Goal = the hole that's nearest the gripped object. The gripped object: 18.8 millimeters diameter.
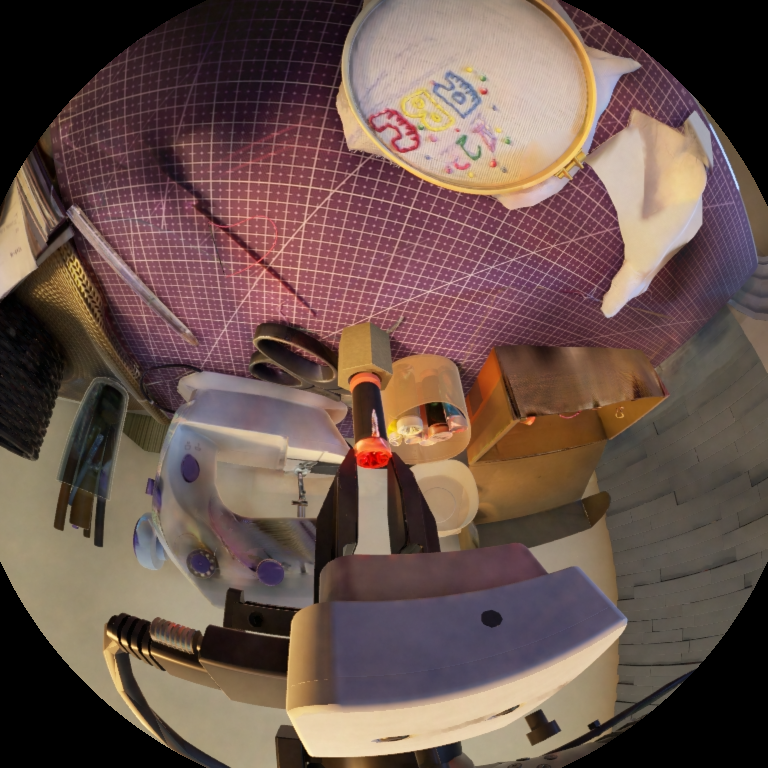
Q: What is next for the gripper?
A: Tilt the gripped object's rear end 2° to the left and 14° away from the viewer, pivoting on its leading end. Shift the gripped object 6.8 mm away from the viewer. Then guide it straight in.
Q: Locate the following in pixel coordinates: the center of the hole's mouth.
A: [364, 380]
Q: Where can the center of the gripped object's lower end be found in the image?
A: [365, 383]
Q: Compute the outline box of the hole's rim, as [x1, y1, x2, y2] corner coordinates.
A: [347, 371, 381, 389]
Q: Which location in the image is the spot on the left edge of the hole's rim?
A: [347, 381]
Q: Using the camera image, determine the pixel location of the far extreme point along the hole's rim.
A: [365, 389]
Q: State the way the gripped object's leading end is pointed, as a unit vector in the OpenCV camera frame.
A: [-0.11, -0.69, 0.72]
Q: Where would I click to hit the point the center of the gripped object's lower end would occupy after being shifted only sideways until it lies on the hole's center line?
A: [365, 389]
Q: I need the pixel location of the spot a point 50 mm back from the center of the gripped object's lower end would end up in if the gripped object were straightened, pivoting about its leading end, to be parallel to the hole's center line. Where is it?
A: [368, 461]
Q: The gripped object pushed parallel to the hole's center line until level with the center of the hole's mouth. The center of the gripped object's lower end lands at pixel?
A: [364, 374]
